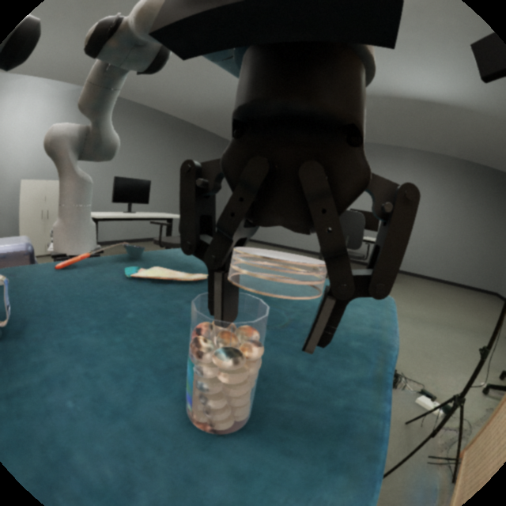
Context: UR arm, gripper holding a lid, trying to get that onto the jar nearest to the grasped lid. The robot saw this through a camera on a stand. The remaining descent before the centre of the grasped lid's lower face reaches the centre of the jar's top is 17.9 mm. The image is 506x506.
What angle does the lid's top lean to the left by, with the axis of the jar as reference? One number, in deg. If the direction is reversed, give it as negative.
-2

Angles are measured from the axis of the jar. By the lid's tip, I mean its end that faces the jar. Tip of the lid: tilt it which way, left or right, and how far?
2° to the right

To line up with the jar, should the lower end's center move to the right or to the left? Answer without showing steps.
Left

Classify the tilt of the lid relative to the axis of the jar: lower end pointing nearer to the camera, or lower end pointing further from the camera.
Nearer

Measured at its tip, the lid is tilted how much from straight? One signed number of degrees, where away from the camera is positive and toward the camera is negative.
-6°

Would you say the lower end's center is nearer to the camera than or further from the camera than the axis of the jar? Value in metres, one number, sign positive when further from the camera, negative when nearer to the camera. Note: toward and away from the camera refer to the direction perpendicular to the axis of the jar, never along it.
-0.0044
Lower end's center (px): [275, 284]
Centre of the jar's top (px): [230, 304]
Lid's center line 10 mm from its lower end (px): [278, 268]
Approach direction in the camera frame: [-0.12, 0.98, 0.19]
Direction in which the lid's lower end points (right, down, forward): [-0.16, 0.98, 0.09]
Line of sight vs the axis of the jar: 66°
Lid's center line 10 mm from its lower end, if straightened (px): [277, 268]
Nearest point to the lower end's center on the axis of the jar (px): [233, 277]
